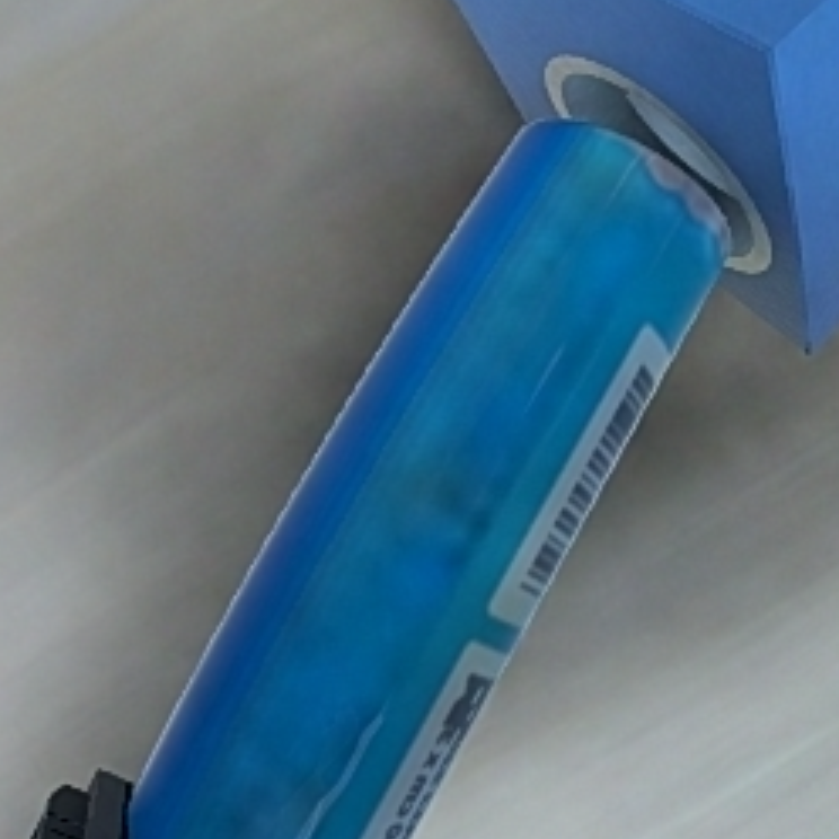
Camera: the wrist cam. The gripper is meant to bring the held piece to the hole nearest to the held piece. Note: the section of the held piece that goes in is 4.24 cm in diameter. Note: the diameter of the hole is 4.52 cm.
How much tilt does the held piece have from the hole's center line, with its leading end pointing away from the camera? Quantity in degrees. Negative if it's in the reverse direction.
+9

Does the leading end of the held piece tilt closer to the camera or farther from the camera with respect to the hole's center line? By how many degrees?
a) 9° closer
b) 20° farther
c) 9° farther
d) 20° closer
c

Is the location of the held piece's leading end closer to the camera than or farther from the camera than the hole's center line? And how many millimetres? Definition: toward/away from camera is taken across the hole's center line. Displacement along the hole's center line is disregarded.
1.0 mm closer

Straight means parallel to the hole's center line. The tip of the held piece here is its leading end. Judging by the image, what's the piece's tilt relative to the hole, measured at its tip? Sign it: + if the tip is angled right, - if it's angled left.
-12°

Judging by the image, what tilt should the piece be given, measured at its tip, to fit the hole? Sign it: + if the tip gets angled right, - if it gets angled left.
12°

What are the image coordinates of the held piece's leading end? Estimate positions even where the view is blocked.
(625, 191)

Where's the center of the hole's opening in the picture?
(655, 167)

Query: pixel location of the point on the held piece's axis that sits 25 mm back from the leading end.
(556, 306)

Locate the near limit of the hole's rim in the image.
(687, 136)

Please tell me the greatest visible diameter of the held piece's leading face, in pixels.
242

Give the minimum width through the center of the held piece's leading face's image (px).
96

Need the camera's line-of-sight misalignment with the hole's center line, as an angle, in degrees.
72

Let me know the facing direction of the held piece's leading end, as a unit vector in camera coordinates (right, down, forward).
[0.49, -0.87, -0.02]

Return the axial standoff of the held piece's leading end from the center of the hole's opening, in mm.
7.6
